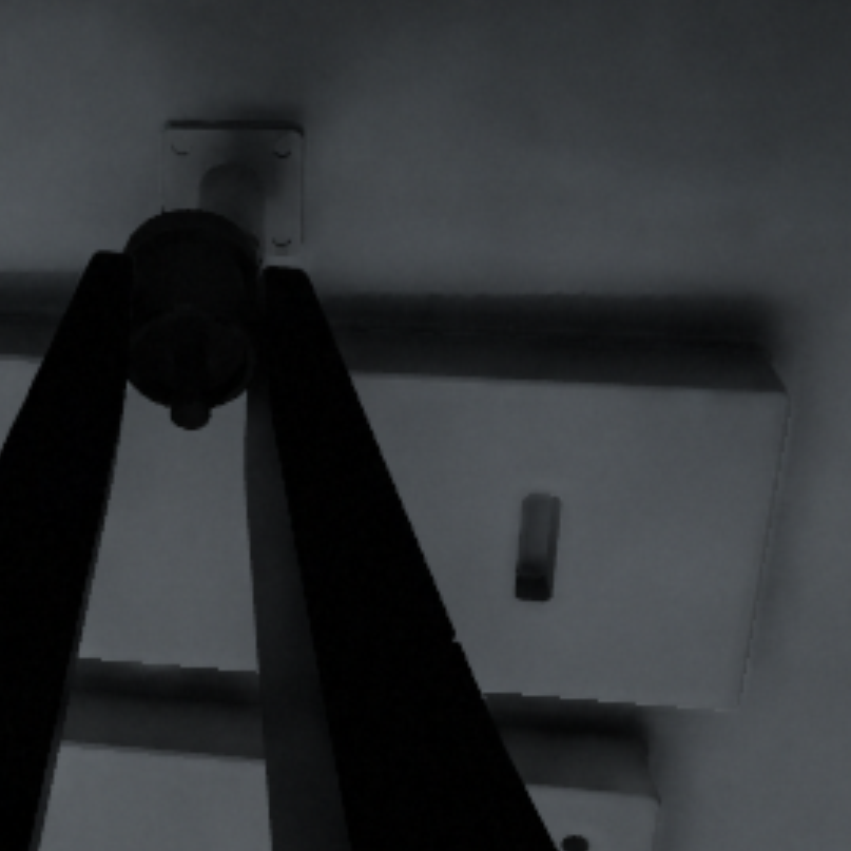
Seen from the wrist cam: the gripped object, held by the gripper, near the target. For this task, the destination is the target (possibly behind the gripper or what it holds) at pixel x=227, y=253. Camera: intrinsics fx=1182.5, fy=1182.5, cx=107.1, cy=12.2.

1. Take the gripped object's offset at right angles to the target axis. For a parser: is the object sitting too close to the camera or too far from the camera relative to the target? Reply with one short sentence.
It is too close to the camera.
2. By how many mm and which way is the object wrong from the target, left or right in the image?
4.1 mm left
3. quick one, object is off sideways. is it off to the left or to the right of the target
to the left
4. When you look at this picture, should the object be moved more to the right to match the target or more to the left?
right
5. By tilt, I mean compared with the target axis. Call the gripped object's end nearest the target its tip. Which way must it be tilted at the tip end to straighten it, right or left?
right
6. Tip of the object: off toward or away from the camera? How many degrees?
Toward, 8°
